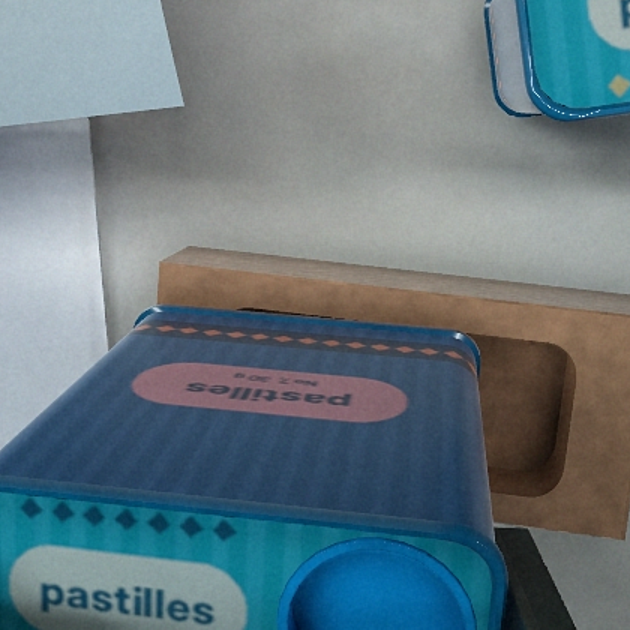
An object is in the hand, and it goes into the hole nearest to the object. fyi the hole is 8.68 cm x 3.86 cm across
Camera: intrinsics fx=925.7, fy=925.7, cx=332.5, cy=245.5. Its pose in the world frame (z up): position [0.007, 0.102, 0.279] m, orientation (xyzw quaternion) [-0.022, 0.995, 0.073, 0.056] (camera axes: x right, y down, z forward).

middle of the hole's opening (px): (388, 402)
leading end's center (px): (302, 383)
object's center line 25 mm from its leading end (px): (285, 425)
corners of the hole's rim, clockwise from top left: (218, 304), (581, 346), (559, 501), (207, 454)
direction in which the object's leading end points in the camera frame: [0.11, -0.21, 0.97]
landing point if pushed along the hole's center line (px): (305, 378)
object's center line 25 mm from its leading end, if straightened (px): (285, 418)
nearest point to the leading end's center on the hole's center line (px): (387, 408)

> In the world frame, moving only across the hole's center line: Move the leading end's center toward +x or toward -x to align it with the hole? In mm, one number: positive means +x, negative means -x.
-20

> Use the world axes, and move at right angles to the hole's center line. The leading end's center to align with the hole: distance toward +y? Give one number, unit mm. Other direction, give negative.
4

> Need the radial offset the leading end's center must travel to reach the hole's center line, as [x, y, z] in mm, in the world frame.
[-20.3, 4.5, 0.0]

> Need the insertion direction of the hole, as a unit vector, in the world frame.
[0.00, 0.00, -1.00]

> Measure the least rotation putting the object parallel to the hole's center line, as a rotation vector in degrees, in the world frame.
[4, 0, 0]

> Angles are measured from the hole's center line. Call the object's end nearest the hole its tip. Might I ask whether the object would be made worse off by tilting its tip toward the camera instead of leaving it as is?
Yes

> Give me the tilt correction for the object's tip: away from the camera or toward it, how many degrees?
Away from the camera, 3.6°

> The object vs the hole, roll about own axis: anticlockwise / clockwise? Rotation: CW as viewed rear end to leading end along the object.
anticlockwise

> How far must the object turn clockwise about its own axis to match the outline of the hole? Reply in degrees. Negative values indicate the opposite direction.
1.8

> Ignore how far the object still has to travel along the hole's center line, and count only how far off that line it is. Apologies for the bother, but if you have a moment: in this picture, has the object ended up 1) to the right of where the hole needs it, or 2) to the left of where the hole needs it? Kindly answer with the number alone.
2

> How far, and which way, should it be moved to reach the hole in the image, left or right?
21 mm right

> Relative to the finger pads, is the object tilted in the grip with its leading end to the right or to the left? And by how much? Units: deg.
7.4° right
